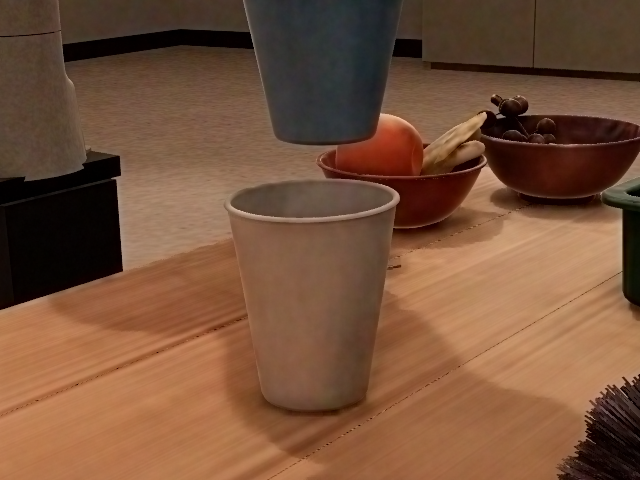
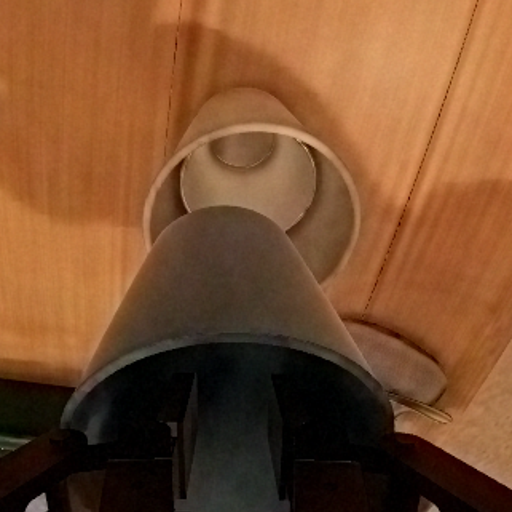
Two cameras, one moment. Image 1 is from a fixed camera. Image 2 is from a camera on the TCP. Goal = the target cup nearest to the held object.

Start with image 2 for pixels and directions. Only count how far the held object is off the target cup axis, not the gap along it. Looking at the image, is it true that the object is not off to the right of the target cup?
Yes
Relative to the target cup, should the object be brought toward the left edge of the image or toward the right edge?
It should be brought toward the right edge.
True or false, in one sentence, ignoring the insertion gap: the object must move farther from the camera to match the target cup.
True, it must move farther from the camera.
